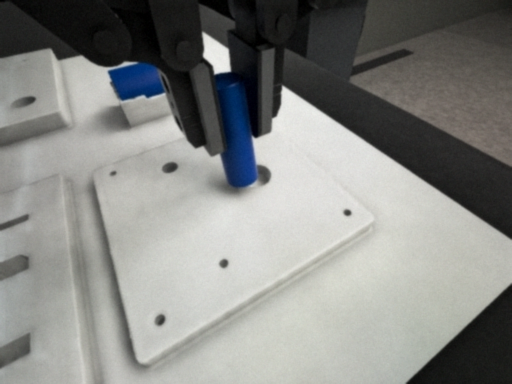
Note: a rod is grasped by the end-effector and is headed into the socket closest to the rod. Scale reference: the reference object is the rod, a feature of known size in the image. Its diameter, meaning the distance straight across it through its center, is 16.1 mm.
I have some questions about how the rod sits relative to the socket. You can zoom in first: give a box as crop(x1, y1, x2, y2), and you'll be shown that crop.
crop(100, 30, 320, 250)
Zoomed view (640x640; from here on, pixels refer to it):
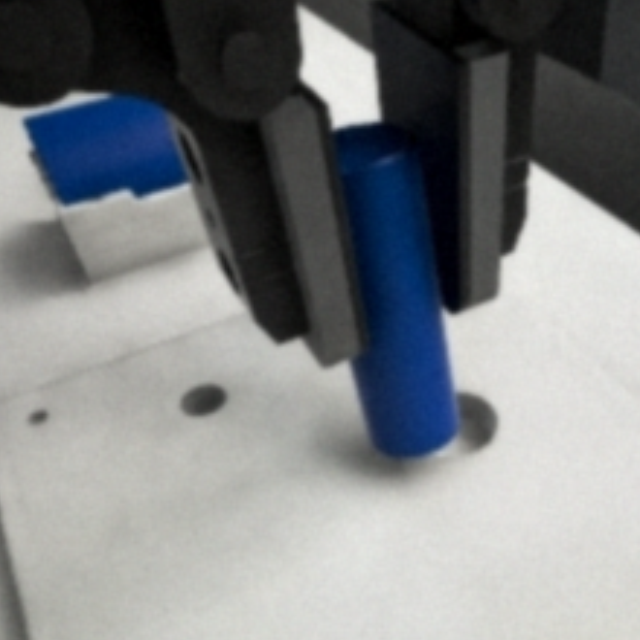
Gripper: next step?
Tilt the rod's tail end 4.4 deg right and 4.8 deg closer to the camera, pivoting on its lower end. Shift the rod 7 mm right and 7 mm farther from the camera. Then slide it straight in.
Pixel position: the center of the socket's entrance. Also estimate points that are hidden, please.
(451, 422)
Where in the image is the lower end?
(414, 428)
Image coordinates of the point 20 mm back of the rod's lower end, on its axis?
(394, 332)
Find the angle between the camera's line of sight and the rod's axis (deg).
50.4
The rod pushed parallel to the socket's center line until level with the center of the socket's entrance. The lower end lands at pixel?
(416, 450)
